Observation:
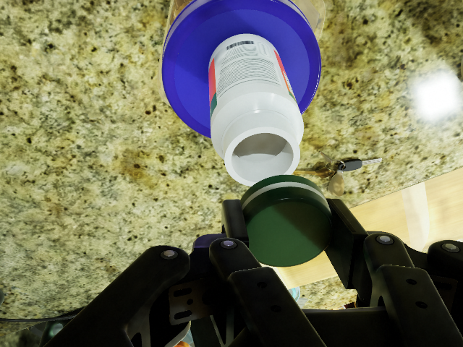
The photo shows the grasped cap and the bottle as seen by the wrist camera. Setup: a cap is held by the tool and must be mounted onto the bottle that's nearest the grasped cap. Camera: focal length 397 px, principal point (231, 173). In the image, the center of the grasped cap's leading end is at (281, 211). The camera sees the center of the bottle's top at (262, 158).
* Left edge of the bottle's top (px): (225, 166)
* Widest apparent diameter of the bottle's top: 77 px
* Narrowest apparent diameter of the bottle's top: 60 px
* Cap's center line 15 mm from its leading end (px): (287, 235)
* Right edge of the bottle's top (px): (300, 150)
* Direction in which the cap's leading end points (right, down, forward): [-0.04, -0.56, 0.83]
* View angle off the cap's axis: 41°
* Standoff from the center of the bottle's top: 36 mm
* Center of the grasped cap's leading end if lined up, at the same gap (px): (272, 210)
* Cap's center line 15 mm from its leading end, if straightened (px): (287, 238)
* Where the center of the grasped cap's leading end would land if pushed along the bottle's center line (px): (270, 159)
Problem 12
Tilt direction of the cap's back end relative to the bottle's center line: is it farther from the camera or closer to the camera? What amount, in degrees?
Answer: Closer, 6°
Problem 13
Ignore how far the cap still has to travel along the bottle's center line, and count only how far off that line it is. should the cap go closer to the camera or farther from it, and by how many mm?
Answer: closer to the camera, 2 mm
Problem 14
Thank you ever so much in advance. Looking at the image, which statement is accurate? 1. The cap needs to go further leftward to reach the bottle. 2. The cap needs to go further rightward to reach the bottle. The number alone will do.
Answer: 1
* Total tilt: 6°
